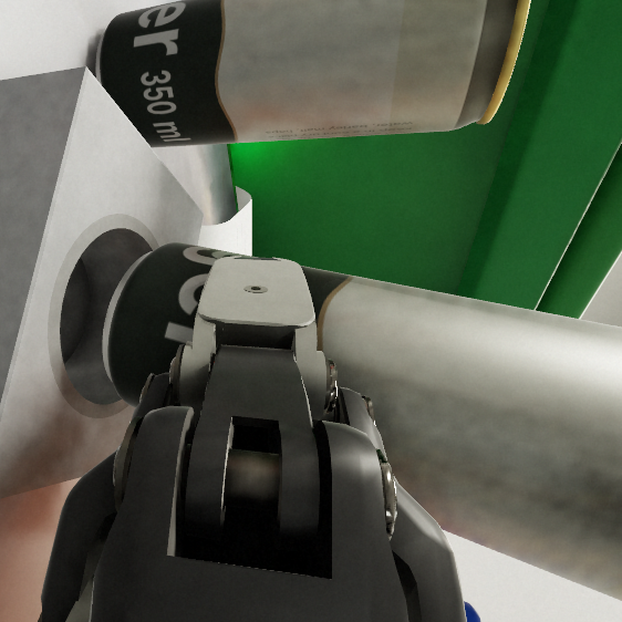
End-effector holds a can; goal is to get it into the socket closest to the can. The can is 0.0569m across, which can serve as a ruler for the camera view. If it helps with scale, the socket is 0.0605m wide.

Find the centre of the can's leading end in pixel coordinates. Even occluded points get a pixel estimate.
(145, 320)

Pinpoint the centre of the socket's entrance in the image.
(122, 317)

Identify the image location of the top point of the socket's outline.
(134, 231)

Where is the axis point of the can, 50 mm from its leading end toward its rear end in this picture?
(285, 361)

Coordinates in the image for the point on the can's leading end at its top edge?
(163, 251)

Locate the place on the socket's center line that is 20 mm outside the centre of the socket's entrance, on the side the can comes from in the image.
(173, 324)

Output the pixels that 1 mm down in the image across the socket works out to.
2.9

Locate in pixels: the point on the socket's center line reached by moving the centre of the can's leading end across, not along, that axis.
(140, 319)

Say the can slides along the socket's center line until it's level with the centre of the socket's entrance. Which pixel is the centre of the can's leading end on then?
(127, 317)

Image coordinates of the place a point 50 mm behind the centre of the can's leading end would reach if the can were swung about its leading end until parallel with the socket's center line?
(289, 340)

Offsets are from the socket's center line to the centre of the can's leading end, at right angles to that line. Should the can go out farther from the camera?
No

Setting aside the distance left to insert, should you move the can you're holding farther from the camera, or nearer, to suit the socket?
Nearer

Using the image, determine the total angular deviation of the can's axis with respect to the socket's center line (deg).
7 deg
